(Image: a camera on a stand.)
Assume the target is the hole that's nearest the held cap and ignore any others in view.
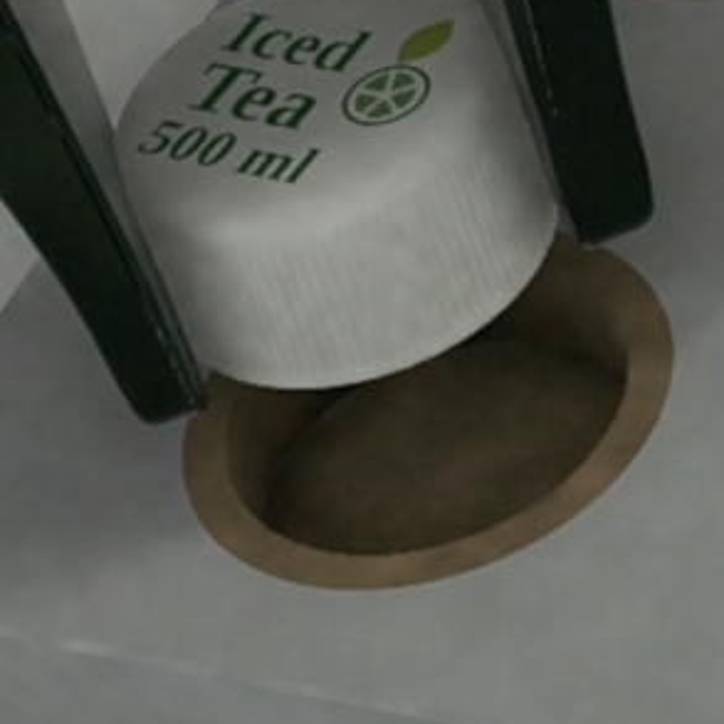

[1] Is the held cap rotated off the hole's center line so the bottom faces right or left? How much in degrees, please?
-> 1° left

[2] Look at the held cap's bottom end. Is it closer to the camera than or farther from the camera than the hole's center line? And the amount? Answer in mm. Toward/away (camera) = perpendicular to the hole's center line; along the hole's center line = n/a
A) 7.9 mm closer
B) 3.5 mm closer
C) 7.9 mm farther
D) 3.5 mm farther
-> C

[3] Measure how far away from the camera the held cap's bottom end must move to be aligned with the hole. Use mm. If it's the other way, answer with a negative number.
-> -7.9

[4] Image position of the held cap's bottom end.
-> (360,246)

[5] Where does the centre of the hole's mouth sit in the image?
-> (423,400)

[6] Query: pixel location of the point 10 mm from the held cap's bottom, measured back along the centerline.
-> (322,146)

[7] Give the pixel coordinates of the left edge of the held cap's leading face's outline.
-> (170,321)

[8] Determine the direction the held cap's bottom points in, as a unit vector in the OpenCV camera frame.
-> [0.32, 0.68, 0.66]

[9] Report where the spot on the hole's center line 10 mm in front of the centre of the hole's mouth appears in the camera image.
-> (385,305)

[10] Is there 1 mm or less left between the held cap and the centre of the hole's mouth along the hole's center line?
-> No

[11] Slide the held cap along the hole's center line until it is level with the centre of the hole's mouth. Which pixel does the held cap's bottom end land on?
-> (396,337)

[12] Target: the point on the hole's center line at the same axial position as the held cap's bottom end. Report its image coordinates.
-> (387,309)

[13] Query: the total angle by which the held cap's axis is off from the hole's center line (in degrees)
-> 1
